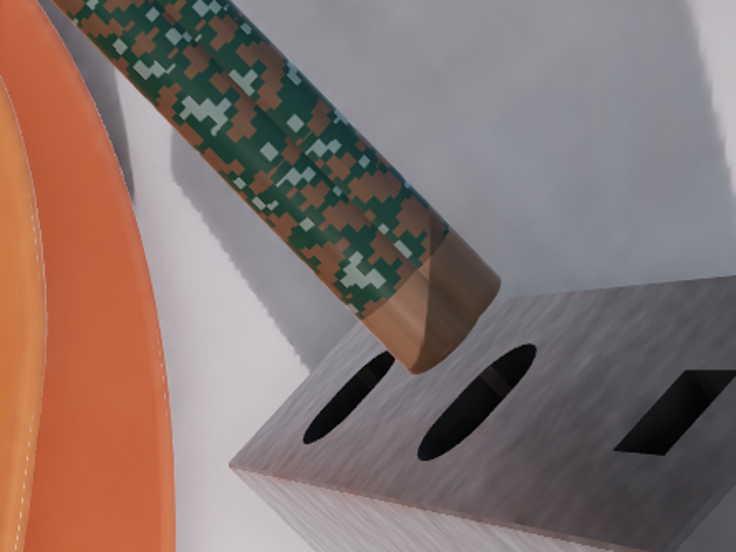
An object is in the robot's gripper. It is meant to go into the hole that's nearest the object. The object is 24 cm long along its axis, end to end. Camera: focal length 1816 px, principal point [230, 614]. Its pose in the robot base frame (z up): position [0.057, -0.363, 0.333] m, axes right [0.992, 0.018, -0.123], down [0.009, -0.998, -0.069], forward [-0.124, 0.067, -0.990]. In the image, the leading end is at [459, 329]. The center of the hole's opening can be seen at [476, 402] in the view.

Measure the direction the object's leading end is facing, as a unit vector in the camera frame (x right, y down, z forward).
[0.71, 0.66, 0.25]

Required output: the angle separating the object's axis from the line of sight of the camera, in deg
76.5°

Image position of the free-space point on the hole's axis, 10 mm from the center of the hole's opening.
[411, 335]

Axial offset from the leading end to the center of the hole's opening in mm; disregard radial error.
7.1 mm

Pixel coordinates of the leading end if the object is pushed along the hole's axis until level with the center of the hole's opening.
[505, 377]

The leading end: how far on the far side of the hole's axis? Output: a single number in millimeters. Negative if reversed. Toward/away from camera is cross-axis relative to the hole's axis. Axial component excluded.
-0.8

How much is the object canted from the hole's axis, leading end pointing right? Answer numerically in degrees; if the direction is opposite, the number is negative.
0.5

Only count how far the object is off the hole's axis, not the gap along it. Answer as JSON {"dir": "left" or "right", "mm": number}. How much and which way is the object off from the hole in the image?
{"dir": "right", "mm": 3.9}

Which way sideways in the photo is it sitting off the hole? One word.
right

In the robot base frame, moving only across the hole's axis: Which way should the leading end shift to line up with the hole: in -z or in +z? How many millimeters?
-z, 1.3 mm

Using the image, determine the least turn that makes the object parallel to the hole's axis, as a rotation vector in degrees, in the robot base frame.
[0, 1, 0]

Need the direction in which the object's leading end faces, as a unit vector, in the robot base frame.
[0.68, -0.63, -0.38]

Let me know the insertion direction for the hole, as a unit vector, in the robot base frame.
[0.67, -0.63, -0.39]

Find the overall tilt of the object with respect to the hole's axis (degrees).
0.8°
